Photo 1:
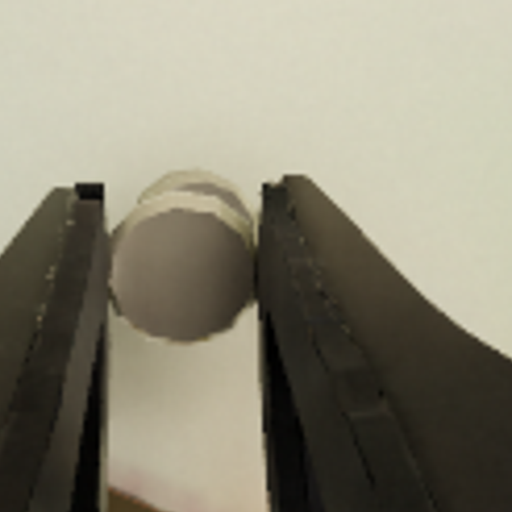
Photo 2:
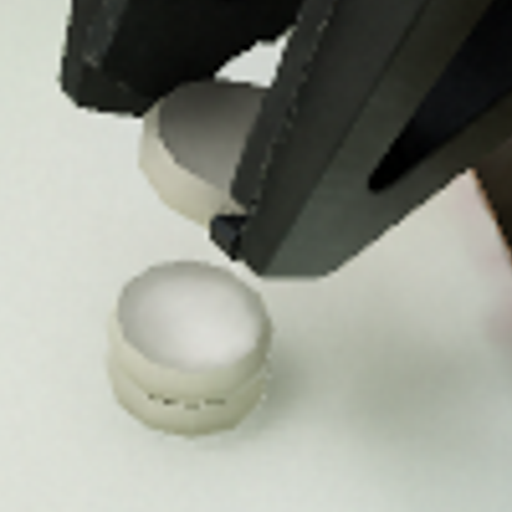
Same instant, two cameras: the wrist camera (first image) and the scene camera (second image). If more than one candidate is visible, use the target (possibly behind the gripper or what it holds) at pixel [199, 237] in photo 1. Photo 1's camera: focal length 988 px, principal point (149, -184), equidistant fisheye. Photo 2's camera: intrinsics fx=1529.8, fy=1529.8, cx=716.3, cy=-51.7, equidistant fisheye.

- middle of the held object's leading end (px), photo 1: (181, 264)
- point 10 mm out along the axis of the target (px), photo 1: (207, 247)
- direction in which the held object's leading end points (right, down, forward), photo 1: [0.02, 0.19, 0.98]
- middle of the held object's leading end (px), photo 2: (229, 173)
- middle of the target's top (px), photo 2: (190, 314)
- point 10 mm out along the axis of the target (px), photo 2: (193, 241)
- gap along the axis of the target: 21.4 mm
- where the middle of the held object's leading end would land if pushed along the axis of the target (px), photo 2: (218, 338)
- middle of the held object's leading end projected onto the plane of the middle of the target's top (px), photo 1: (167, 239)

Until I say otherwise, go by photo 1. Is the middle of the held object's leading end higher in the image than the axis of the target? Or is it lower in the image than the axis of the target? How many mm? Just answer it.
lower, 0.2 mm

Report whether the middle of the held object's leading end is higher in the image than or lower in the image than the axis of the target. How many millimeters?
lower, 0.2 mm

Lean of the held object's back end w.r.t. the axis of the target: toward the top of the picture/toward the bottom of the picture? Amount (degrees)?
down, 7°

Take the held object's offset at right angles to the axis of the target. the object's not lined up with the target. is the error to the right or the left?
to the left

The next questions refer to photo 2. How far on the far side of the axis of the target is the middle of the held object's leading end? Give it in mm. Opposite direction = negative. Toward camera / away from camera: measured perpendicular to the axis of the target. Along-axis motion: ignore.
-2.8

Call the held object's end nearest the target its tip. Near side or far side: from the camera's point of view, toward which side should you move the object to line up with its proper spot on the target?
Far side
